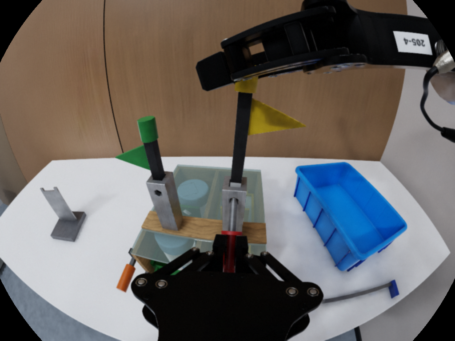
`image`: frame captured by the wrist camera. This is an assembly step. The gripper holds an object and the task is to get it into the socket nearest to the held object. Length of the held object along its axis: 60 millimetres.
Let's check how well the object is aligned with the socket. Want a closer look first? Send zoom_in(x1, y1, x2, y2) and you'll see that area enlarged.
zoom_in(190, 140, 290, 240)
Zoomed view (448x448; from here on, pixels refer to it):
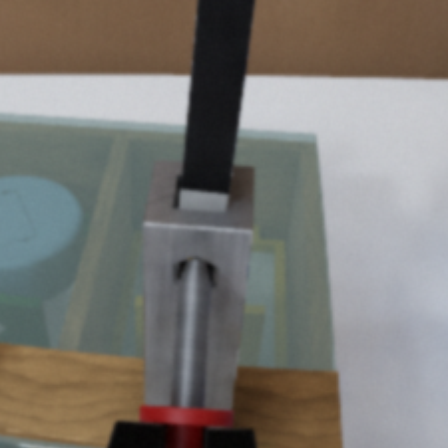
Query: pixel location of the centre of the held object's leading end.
(196, 259)
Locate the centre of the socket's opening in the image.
(195, 274)
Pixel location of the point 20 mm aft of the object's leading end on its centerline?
(189, 369)
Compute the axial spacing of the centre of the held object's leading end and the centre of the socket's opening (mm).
3
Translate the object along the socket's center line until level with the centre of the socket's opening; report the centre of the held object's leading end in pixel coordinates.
(197, 249)
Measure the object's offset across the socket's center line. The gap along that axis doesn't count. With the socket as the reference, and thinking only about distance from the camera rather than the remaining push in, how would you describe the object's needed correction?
Further from the camera
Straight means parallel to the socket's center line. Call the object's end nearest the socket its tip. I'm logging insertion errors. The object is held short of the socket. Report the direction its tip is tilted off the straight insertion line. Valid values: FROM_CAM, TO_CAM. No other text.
TO_CAM
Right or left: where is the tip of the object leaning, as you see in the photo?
left
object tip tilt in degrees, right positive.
-3
